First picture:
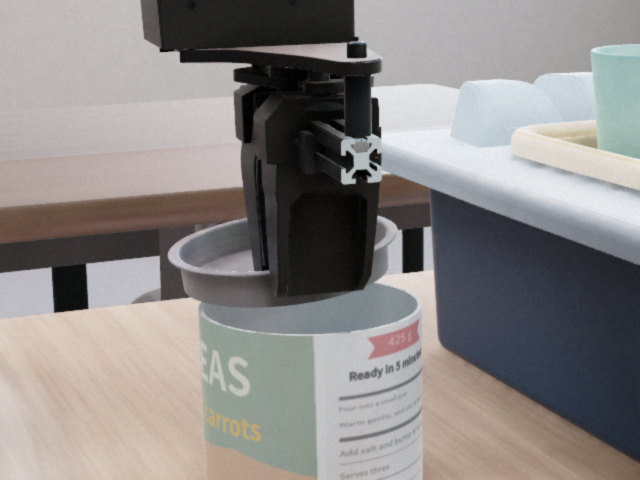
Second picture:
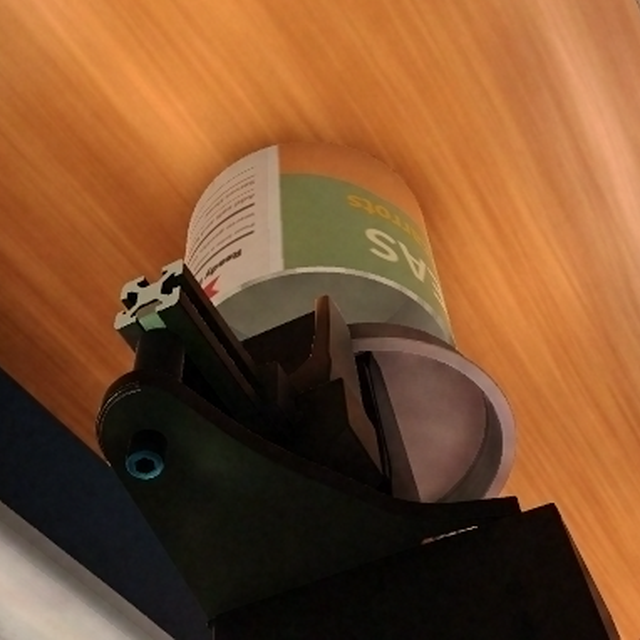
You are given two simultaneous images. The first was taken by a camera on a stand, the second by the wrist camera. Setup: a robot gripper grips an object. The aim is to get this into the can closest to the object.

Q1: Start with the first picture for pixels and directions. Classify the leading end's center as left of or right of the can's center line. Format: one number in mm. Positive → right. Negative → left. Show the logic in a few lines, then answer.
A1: Leading end at x=286, y=275, can at x=310, y=304
Gap along the axis ≈ 6.0 mm
Pushed straight in, it lands at x=287, y=295
Its miss has a component of 22.6 px left
Scale that way ≈ 3.5 px/mm
Offset = 22.6 / 3.5 = 6.5 mm
Final answer: -6.5
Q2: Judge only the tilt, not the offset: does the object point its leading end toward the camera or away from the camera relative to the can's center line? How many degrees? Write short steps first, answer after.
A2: If it were straight, the object would be seen about 76° from end-on
It's seen about 74° from end-on
Its tail end leans 76 - 74 = 2° toward the camera, so its leading end points away from the camera
Final answer: away, 2°
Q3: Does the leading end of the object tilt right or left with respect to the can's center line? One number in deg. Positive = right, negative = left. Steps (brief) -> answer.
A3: Leading end at x=286, y=275
10 mm back along its center line: x=283, y=241
If it were straight, that would be at x=286, y=241
The difference has a component of 3.0 px left
At about 3.49 px/mm, that's 3.0 / 3.49 = 0.9 mm
Its tail end leans asin(0.9 / 10) = 5° that way, so its leading end points right
Final answer: 5
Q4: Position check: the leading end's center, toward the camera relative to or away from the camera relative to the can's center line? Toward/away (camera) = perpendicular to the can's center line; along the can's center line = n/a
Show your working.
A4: The first picture: leading end at x=286, y=275, can at x=310, y=304
The second picture: leading end at x=355, y=433, can at x=316, y=384
Let g be the gap along the axis, d the offset away from the first picture's camera, and s the offset to the right in the first picture
s ≈ -6.4 mm
In the first picture it looks 8.6 mm out along the axis: 0.97 g + 0.26 d = 8.6
In the second picture it looks 11.2 mm out along the axis: 0.67 g + 0.74 d + 0.11 s = 11.2
Solving: g = 6.0 mm, d = 10.6 mm
Final answer: away
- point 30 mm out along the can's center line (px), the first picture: x=308, y=200
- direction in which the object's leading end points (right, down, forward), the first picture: [0.10, 0.96, 0.25]
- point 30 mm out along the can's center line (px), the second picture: x=323, y=488
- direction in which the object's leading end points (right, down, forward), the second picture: [-0.12, -0.55, 0.82]
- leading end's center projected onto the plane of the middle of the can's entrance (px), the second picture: x=353, y=414
